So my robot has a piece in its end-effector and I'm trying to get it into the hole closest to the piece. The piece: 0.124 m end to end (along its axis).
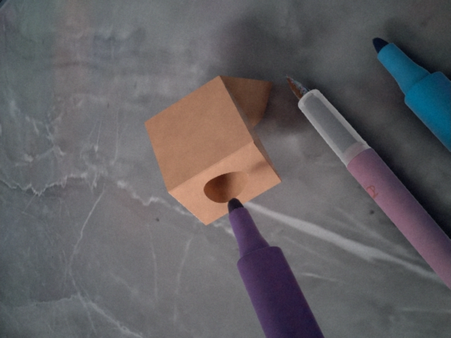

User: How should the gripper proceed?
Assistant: Shift the piece 5.3 mm away from the camera. Then slide it straight in.
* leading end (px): (232, 198)
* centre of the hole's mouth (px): (226, 187)
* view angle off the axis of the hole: 53.9 degrees
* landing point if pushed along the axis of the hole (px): (223, 179)
